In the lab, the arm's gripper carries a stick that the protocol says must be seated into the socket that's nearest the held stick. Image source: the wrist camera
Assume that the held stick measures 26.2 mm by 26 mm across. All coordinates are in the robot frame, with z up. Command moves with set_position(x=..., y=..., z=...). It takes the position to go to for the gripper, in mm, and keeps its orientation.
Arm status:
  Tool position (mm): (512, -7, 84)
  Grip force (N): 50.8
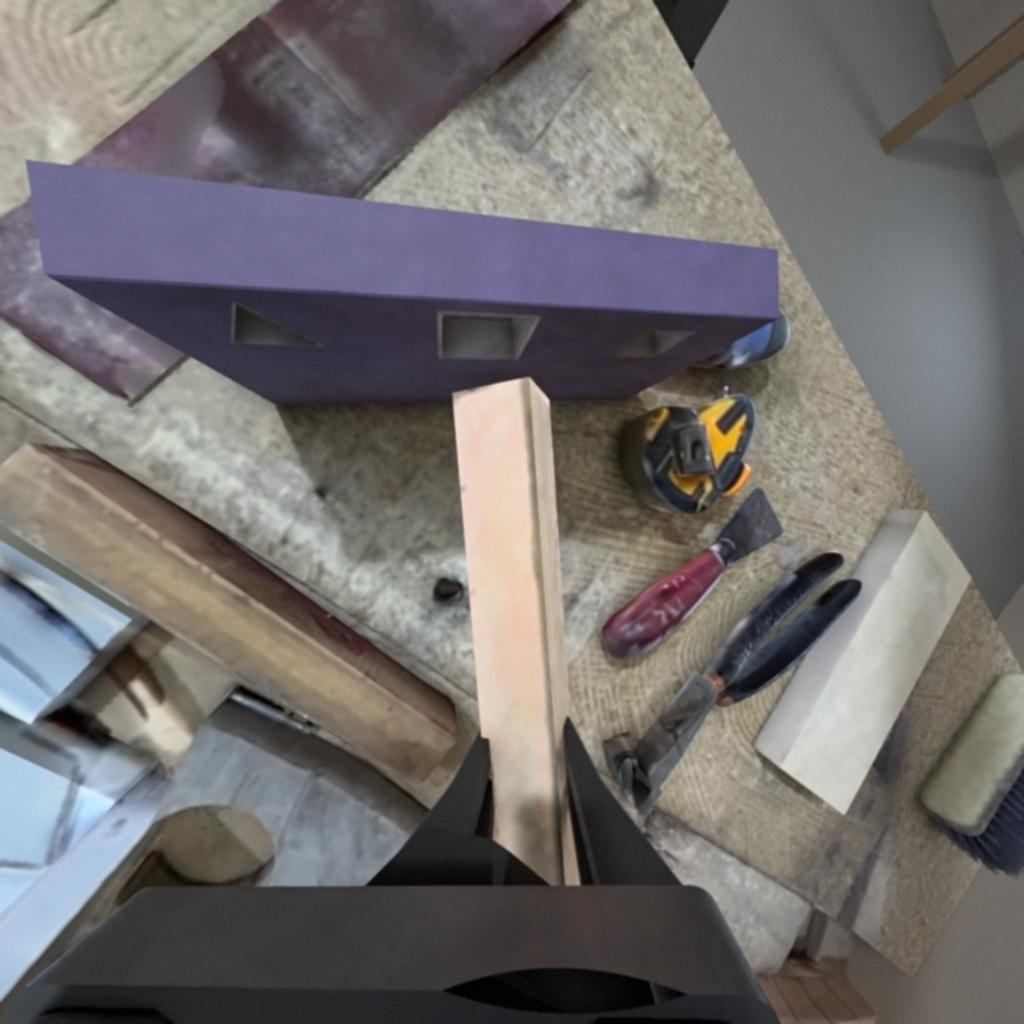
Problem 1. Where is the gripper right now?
(512, -7, 84)
